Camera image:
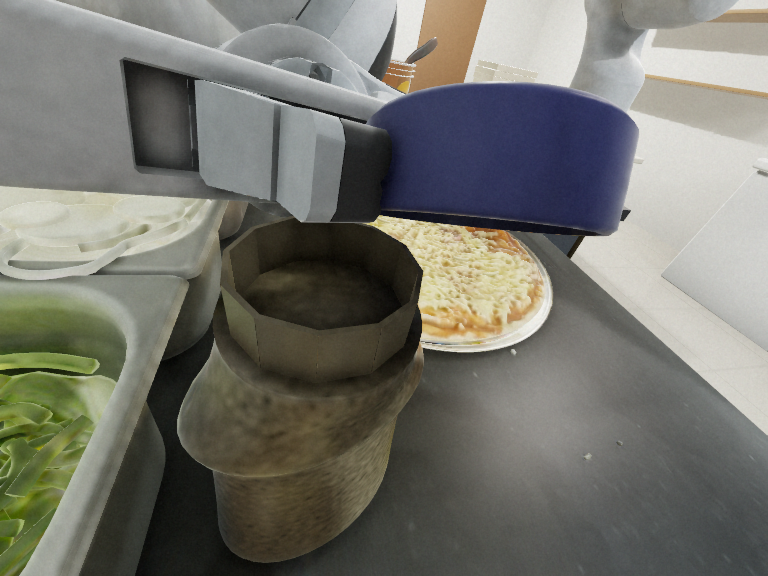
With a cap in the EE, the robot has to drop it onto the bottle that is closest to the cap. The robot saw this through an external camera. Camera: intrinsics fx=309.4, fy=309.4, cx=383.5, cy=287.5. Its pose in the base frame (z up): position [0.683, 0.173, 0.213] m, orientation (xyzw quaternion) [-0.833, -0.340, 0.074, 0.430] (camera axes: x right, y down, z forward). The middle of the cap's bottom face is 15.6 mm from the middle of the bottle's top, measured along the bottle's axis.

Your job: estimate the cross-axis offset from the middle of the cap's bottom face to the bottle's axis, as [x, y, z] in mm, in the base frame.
[-24.7, -23.3, 0.0]
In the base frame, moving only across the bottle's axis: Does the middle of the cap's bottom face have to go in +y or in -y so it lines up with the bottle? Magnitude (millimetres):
-y, 23.3 mm
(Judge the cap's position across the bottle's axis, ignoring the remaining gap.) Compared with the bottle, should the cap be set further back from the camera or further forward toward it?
Further forward
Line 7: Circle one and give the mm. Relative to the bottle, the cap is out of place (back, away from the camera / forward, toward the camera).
Back, away from the camera, 7.3 mm
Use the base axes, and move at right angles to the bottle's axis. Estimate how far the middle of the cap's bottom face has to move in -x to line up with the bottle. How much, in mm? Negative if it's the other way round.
24.7
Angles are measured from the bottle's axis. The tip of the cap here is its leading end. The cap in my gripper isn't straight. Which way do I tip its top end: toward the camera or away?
Toward the camera.
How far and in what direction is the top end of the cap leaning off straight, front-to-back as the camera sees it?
27° away from the camera
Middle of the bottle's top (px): (328, 261)
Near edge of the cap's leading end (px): (504, 218)
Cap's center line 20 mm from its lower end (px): (487, 136)
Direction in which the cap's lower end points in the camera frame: [-0.11, 0.98, 0.19]
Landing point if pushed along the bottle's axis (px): (453, 274)
